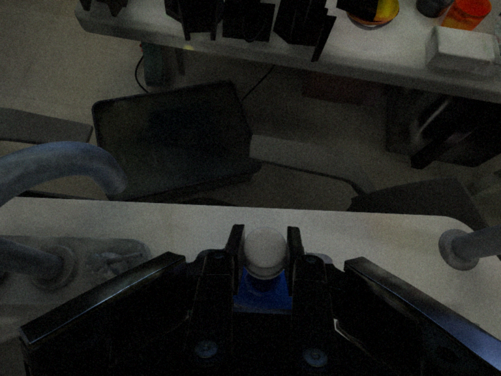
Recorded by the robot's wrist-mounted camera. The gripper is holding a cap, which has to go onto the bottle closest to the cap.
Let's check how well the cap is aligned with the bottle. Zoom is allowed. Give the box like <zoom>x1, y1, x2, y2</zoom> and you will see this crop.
<zoom>200, 200, 330, 330</zoom>
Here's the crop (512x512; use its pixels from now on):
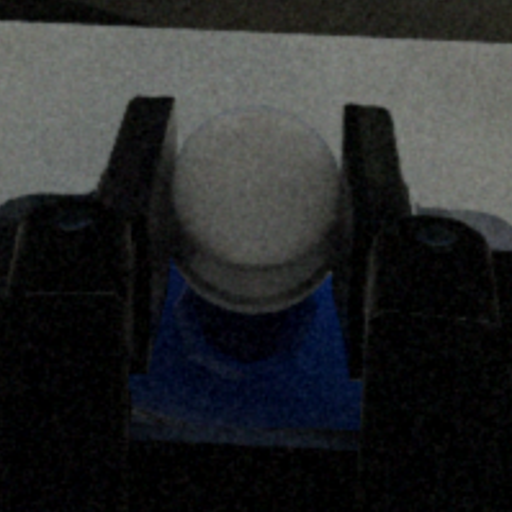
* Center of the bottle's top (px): (249, 304)
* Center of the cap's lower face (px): (253, 222)
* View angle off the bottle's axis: 9 degrees
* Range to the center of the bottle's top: 19.5 cm
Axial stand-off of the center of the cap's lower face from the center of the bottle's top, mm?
Can't tell exactly when looking along the axis: about 0 to 15 mm. A look from the side would help.
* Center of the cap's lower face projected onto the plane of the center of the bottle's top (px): (242, 234)
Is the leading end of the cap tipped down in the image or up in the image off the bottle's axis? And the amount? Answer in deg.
Down, 3 degrees
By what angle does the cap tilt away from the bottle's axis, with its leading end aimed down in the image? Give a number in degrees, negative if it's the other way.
+3
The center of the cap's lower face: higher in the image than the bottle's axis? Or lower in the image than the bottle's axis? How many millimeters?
Higher, 10.2 mm
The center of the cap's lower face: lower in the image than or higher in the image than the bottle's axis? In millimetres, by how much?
Higher, 10.2 mm
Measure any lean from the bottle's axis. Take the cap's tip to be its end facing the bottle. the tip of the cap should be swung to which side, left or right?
left
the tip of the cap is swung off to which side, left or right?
right
